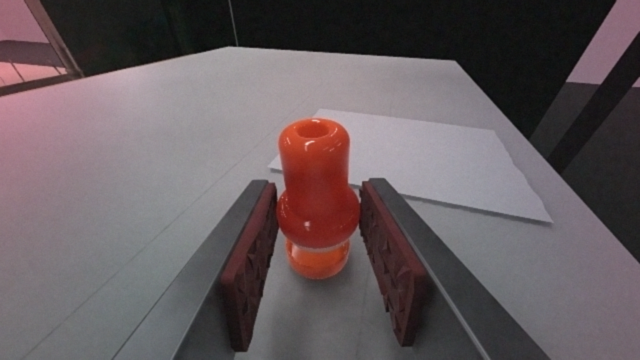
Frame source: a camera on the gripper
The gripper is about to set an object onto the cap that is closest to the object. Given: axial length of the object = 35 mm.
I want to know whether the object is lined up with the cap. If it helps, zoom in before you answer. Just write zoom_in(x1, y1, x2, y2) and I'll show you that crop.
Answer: zoom_in(190, 70, 480, 360)
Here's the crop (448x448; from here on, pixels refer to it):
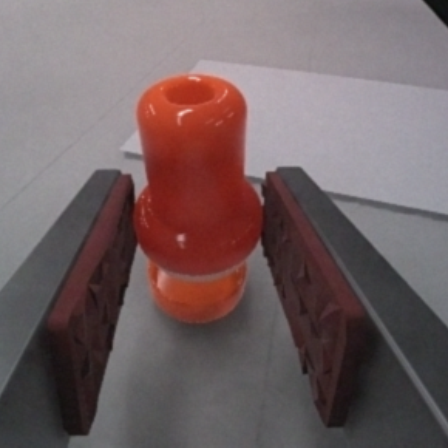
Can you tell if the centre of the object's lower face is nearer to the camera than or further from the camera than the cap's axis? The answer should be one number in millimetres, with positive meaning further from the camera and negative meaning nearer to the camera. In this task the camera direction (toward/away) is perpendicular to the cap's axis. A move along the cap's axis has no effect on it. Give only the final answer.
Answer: -5.7
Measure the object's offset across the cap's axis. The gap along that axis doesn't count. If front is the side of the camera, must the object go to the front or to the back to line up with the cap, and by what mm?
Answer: To the back, 5.7 mm.
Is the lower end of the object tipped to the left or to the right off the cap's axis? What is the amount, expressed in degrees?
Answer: right, 3°
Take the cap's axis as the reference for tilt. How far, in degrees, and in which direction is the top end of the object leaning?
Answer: 3° to the left
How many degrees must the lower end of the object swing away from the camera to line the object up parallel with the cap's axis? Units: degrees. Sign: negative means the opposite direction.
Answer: -2
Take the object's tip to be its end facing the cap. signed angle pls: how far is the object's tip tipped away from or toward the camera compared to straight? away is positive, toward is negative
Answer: +2°
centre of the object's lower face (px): (199, 240)
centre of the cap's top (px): (197, 262)
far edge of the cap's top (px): (197, 226)
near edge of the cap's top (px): (196, 308)
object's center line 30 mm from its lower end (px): (192, 121)
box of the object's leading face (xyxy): [149, 205, 250, 284]
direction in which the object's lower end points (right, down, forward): [0.04, 0.78, 0.63]
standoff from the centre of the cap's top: 14.9 mm
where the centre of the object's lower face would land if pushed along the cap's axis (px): (199, 281)
